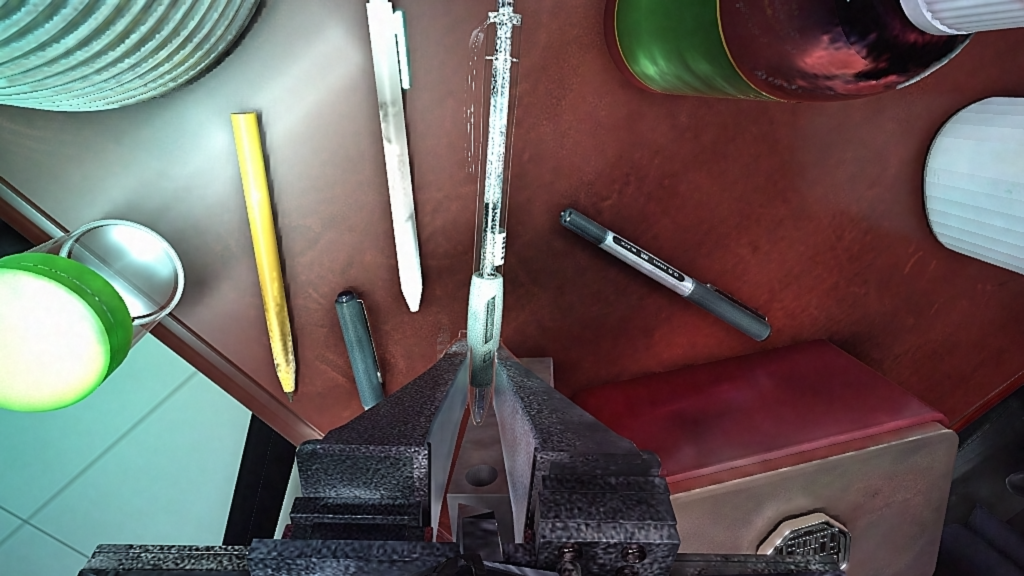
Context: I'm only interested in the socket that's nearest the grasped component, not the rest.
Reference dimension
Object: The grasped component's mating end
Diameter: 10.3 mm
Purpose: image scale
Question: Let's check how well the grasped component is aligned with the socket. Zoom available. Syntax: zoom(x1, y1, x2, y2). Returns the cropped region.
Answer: zoom(400, 320, 590, 510)
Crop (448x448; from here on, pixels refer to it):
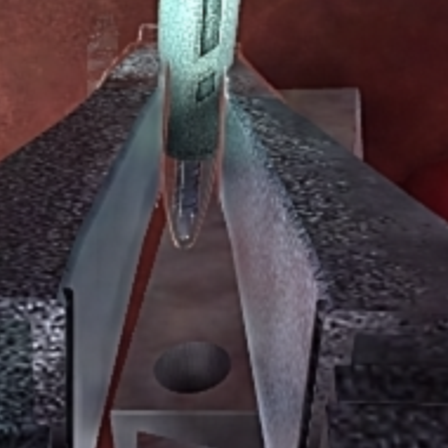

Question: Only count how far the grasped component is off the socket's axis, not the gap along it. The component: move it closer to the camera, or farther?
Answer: Closer

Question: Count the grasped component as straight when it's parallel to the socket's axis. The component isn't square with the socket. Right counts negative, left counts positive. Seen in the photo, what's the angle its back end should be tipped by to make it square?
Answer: 9°

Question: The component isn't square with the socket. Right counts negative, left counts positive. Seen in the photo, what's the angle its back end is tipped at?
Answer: -9°

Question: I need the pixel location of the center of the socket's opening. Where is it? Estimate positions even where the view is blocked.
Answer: [192, 366]

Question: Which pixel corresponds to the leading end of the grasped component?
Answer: [183, 244]

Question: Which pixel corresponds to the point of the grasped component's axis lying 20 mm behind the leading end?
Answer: [190, 127]

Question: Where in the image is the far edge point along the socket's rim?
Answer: [189, 342]

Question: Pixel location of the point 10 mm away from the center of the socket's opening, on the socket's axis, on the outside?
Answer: [186, 313]

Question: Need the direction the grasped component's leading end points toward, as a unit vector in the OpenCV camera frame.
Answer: [-0.08, 0.94, 0.34]

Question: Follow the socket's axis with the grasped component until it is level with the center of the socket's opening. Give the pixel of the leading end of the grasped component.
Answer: [195, 355]

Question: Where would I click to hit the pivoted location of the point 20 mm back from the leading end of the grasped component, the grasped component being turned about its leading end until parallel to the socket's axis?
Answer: [170, 128]
